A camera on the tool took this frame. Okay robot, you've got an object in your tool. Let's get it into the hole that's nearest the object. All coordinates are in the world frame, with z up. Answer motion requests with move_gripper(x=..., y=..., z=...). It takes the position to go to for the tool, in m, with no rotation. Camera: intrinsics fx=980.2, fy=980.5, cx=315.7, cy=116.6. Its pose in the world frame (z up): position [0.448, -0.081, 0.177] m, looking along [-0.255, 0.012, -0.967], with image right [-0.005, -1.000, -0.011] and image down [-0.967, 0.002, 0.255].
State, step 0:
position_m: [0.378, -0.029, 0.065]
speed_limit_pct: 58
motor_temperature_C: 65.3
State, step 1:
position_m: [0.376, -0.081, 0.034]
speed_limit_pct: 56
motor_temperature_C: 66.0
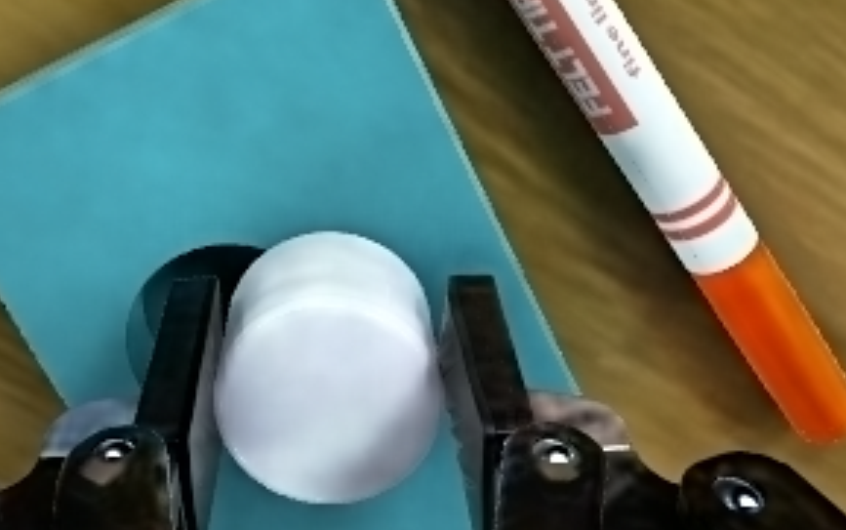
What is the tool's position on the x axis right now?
0.376 m

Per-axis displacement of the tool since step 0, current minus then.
[-0.002, -0.052, -0.031]

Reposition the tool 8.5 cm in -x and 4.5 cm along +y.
move_gripper(x=0.291, y=-0.036, z=0.034)

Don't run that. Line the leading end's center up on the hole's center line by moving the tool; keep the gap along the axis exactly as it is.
move_gripper(x=0.372, y=-0.064, z=0.034)
